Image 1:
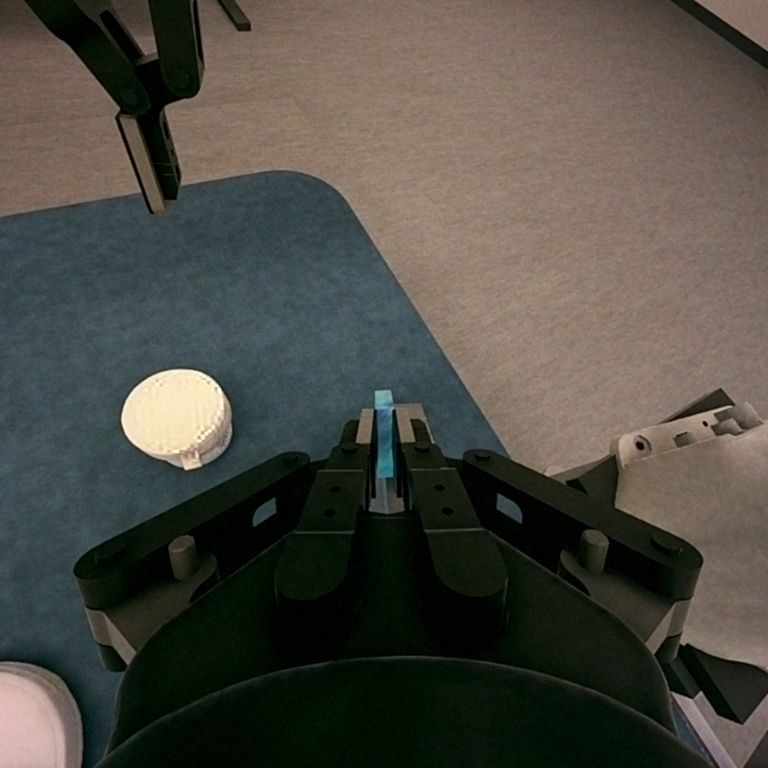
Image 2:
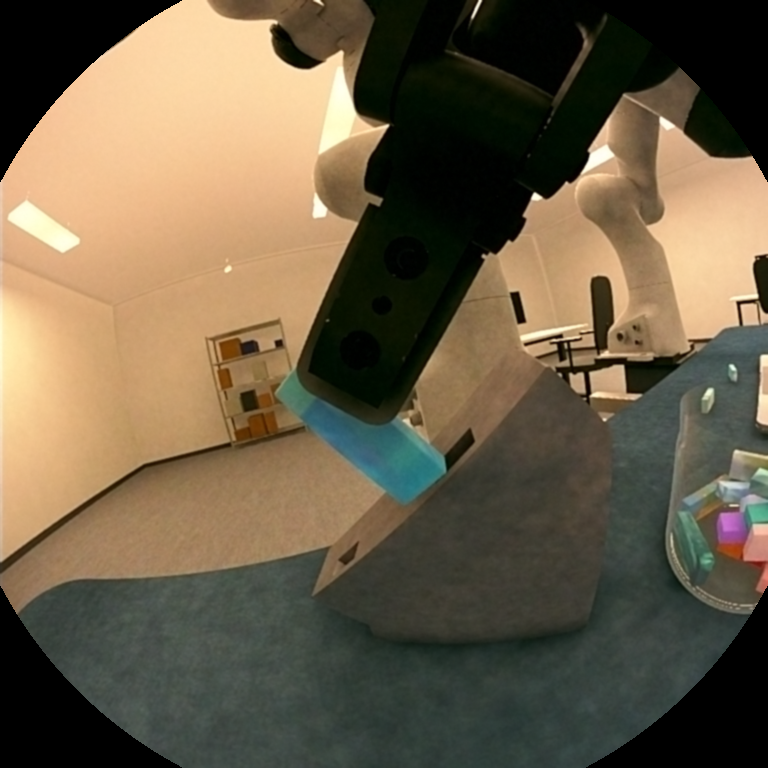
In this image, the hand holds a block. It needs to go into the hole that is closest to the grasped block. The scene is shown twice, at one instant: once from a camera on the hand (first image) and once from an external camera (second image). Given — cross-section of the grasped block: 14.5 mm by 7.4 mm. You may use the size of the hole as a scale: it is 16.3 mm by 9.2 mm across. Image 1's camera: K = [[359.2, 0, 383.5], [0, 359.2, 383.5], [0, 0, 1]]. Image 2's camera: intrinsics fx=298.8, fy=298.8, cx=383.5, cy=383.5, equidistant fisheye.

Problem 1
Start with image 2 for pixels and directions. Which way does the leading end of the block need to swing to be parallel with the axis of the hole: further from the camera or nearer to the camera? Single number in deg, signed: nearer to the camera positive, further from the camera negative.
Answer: 3

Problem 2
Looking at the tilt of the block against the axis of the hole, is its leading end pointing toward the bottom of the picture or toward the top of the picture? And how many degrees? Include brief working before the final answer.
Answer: Leading end at (425, 482)
30 mm back along its center line: (333, 403)
If it were straight, that would be at (324, 415)
The difference has a component of 14.7 px toward the top of the picture
At about 4.21 px/mm, that's 14.7 / 4.21 = 3.5 mm
Its tail end leans asin(3.5 / 30) = 7° that way, so its leading end points toward the bottom of the picture
Answer: Down, 7°

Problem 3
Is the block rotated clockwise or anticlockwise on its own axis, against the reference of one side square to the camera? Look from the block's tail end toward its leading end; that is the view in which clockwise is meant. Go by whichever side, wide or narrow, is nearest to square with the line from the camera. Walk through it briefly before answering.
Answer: Across its leading end, its midline runs from (405, 497) to (446, 464)
Square to the camera, that would run from (406, 503) to (443, 460)
So it's rolled about 25° clockwise
Answer: Clockwise

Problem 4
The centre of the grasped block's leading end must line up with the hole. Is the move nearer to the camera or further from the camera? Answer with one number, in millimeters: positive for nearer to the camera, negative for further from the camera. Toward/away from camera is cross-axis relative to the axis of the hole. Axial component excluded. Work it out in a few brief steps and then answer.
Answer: Image 2: leading end at (425, 482), hole at (453, 455)
Image 1: leading end at (384, 467), hole at (401, 482)
Let g be the gap along the axis, d the offset away from image 2's camera, and s the offset downward in image 2
s ≈ 9.9 mm
In image 2 it looks 1.9 mm out along the axis: 0.93 g + 0.38 d - 0.02 s = 1.9
In image 1 it looks -9.1 mm across the axis (right is positive): 0.85 d - 0.52 s = -9.1
Solving: g = 4.2 mm, d = -4.6 mm
Answer: -4.6

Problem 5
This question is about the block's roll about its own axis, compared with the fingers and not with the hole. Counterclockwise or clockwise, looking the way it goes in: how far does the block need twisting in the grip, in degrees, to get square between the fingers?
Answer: clockwise, 4 degrees

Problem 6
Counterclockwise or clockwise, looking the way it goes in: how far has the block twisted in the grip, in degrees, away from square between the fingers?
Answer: counterclockwise, 4 degrees
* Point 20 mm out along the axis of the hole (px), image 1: (402, 448)
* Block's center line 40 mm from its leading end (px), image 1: (384, 402)
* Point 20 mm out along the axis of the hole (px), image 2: (393, 414)
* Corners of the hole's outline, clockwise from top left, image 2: (470, 426), (475, 441), (434, 484), (434, 466)
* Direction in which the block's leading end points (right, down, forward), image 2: [0.74, 0.67, 0.10]
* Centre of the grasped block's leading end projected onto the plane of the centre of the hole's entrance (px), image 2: (437, 490)
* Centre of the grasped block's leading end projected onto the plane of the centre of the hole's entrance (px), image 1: (384, 473)
